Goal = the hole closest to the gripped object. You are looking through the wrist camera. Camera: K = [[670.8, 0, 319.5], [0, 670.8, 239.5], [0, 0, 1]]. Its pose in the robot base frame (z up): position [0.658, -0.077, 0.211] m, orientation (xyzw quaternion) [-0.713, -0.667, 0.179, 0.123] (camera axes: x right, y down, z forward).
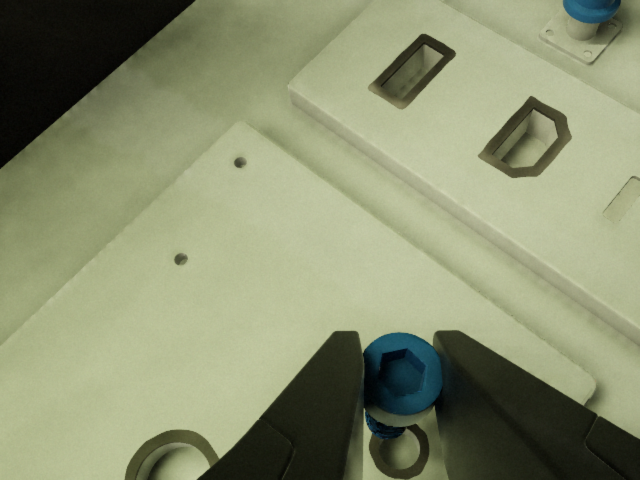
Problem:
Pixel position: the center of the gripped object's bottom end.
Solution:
(386, 416)

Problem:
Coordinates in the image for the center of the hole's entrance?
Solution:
(399, 447)

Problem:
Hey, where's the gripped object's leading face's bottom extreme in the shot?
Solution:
(387, 439)

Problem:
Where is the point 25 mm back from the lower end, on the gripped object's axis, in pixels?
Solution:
(399, 378)

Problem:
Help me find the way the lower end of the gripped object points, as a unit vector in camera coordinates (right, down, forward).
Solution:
[0.01, 0.47, 0.88]

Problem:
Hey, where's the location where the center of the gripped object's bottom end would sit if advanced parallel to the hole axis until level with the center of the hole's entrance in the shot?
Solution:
(387, 433)

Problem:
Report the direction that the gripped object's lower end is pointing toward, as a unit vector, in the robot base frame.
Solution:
[0.06, -0.09, -0.99]

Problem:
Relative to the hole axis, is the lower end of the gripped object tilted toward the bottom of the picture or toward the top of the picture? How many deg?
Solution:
Down, 3.7 degrees

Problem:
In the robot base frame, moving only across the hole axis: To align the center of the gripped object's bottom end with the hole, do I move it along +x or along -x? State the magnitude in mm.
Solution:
+x, 3.1 mm

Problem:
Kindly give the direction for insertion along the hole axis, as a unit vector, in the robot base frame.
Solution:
[0.00, 0.00, -1.00]

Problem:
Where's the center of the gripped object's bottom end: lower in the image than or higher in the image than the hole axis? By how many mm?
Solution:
Higher, 2.9 mm

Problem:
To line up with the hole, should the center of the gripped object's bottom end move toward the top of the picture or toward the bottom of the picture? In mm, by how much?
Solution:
Down, 2.9 mm

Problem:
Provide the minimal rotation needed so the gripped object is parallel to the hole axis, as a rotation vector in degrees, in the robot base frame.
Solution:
[5, 3, 0]

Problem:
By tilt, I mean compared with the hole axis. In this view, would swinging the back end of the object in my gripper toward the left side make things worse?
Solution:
No

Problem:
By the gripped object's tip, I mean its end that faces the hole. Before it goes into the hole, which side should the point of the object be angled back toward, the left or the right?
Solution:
It should be angled back toward the right.

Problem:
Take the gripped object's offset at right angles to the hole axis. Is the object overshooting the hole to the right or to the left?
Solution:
left

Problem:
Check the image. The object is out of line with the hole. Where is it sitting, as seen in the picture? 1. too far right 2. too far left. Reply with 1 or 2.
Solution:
2
